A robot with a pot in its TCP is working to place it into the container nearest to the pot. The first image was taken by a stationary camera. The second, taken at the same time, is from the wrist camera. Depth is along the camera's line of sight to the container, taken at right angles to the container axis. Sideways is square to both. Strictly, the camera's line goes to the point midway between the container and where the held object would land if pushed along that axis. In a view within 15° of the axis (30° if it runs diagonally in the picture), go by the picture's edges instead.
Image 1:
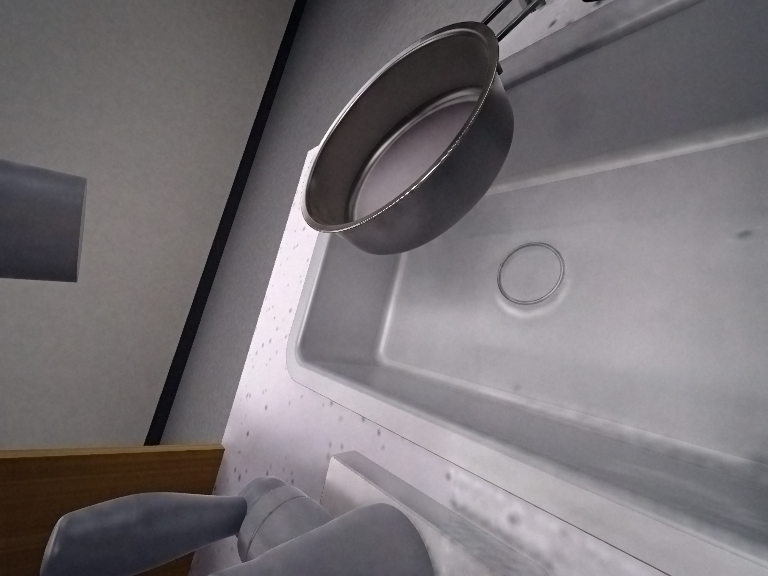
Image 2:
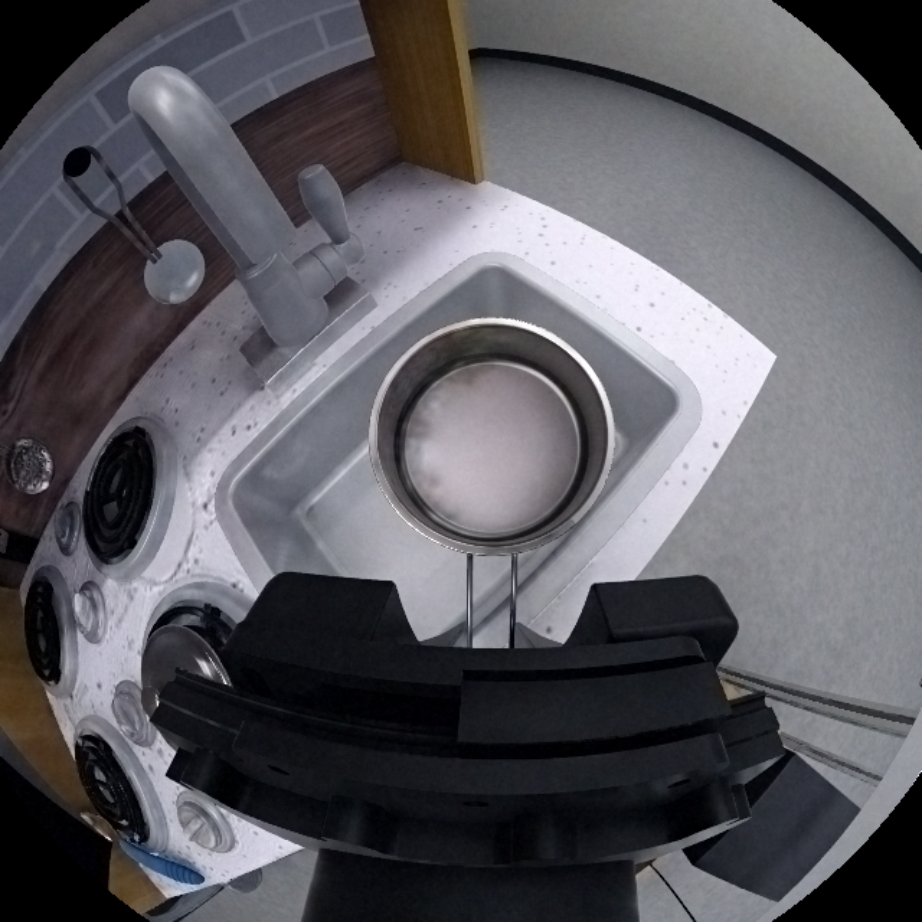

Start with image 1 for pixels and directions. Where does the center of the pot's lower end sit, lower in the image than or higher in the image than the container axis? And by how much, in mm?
higher, 10.7 mm
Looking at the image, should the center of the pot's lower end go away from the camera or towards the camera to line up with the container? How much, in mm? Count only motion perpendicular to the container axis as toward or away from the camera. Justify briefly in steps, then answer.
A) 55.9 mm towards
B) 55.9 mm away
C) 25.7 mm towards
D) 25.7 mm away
Image 1: leading end at x=419, y=174, container at x=458, y=235
Image 2: leading end at x=491, y=444, container at x=441, y=446
Let g be the gap along the axis, d the offset away from image 1's camera, and s the offset downward in image 1
s ≈ -10.7 mm
In image 1 it looks 31.5 mm out along the axis: 0.67 g + 0.74 d + 0.04 s = 31.5
In image 2 it looks 21.0 mm across the axis (right is positive): 0.95 d + 0.32 s = 21.0
Solving: g = 19.3 mm, d = 25.7 mm
So: C
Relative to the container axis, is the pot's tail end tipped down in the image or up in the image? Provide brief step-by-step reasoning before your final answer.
Leading end at x=419, y=174
20 mm back along its center line: x=393, y=144
If it were straight, that would be at x=390, y=150
The difference has a component of 7.0 px up in the image
At about 2.52 px/mm, that's 7.0 / 2.52 = 2.8 mm
Its tail end leans asin(2.8 / 20) = 8° that way, so its leading end points down in the image
So: up
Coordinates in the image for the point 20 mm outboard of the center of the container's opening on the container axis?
x=432, y=216
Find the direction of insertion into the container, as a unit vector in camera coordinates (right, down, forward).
[0.70, 0.29, 0.65]
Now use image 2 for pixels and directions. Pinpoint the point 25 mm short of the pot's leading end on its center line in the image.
x=492, y=429
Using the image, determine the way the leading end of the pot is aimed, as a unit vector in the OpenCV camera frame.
[0.07, 0.19, 0.98]
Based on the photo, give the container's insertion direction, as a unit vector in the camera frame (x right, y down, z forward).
[0.13, 0.32, 0.94]
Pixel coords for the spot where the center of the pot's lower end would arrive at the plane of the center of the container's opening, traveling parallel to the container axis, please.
x=493, y=457
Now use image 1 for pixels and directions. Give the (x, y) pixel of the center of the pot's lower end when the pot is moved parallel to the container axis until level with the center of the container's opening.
x=443, y=194
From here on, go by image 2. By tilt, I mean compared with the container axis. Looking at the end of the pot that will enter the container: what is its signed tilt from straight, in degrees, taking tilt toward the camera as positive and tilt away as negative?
-8°
